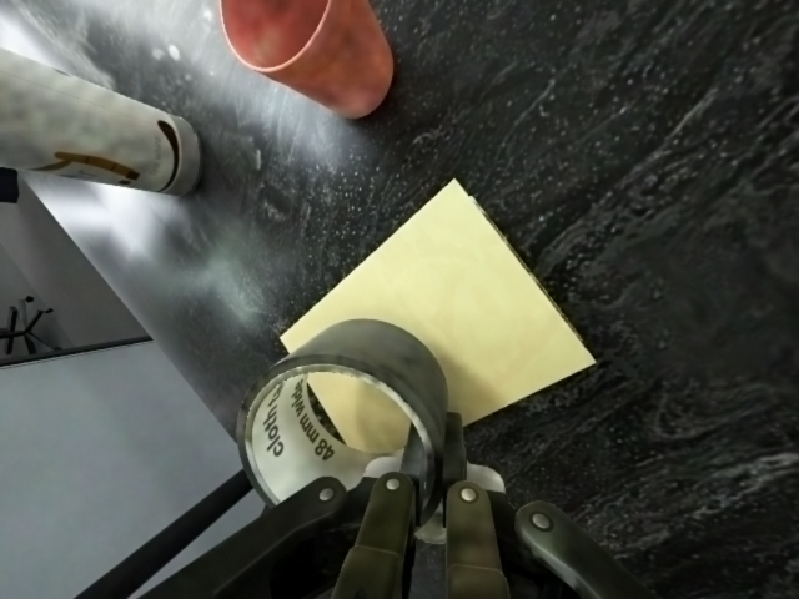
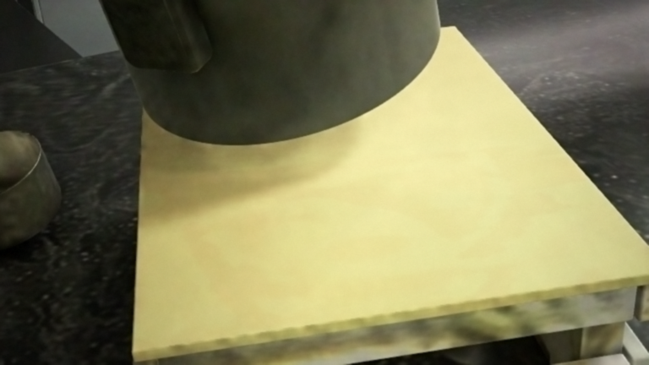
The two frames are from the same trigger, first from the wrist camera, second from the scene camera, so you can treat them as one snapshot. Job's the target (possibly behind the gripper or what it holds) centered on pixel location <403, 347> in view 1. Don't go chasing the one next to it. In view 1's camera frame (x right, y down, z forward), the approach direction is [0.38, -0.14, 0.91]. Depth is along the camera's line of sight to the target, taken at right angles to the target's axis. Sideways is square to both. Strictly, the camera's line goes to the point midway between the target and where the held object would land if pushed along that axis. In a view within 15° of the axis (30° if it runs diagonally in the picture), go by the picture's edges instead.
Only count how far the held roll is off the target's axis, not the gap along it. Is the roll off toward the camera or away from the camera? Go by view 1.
away from the camera
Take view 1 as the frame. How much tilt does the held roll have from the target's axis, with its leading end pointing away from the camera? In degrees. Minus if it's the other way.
7
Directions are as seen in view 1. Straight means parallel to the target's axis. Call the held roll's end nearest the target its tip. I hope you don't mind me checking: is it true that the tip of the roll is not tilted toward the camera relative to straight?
Yes
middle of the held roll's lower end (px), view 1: (368, 394)
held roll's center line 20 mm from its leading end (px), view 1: (357, 415)
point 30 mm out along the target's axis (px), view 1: (380, 365)
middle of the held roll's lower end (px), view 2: (287, 51)
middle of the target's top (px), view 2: (341, 139)
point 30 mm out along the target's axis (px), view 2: (334, 35)
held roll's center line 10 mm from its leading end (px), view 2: (279, 21)
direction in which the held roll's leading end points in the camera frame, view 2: [0.22, 0.76, 0.62]
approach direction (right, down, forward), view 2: [0.07, 0.87, 0.49]
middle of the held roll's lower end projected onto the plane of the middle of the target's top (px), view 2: (293, 106)
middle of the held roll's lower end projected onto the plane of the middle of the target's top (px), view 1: (382, 382)
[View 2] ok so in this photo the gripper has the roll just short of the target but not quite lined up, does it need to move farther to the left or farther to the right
farther to the right
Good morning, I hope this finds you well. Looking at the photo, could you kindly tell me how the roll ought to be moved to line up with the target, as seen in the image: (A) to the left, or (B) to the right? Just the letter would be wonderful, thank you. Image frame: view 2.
B
